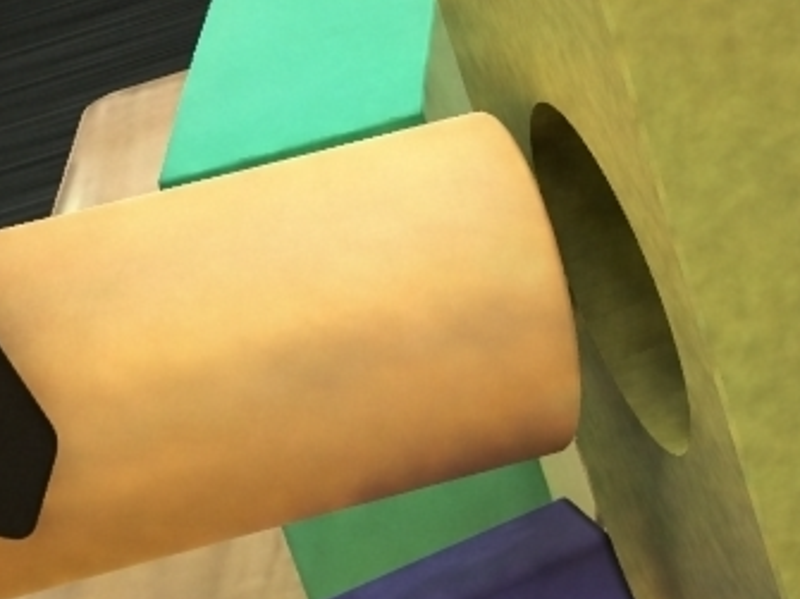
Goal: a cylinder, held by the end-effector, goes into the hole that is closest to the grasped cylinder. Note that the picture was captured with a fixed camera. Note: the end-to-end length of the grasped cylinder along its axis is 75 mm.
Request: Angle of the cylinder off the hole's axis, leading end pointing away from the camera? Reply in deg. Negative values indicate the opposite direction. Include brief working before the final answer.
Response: If it were straight, the cylinder would be seen about 79° from end-on
It's seen about 76° from end-on
Its back end leans 79 - 76 = 3° closer to the camera, so its leading end points farther from the camera
=> 3
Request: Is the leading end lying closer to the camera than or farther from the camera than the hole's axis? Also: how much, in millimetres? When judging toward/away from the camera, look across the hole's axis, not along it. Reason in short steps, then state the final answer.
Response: Leading end at (525, 280), hole at (608, 279)
Gap along the axis ≈ 7.0 mm
Pushed straight in, it lands at (579, 258)
Its miss has a component of 18.3 px farther from the camera
Scale that way ≈ 1.89 px/mm
Offset = 18.3 / 1.89 = 9.7 mm
=> 9.7 mm farther
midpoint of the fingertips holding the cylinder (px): (8, 433)
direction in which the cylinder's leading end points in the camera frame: [0.95, -0.23, 0.22]
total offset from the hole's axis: 10.3 mm
